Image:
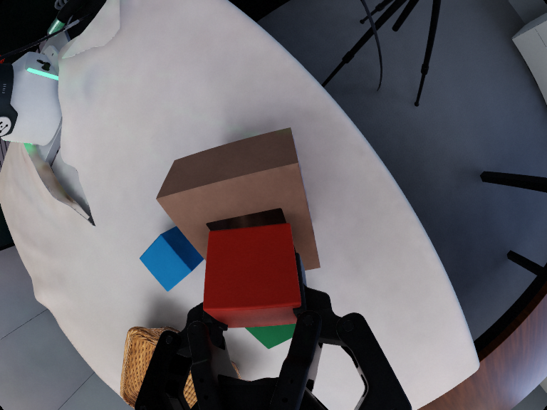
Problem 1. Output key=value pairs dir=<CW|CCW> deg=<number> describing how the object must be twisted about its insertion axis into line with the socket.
dir=CCW deg=9
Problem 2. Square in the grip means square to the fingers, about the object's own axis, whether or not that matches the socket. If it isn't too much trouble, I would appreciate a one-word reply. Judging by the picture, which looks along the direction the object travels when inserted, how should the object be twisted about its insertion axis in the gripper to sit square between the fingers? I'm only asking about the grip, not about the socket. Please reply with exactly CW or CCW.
CCW
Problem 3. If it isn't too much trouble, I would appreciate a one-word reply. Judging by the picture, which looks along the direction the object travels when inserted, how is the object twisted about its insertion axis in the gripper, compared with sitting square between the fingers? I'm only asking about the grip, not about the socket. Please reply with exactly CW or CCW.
CW
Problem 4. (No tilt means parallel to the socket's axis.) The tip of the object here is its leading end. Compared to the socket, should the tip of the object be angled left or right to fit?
Right.
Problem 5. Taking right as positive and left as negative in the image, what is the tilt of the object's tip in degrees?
-3°
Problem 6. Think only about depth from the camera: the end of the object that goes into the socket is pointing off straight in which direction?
Toward the camera
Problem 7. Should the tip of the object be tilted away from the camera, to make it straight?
Yes
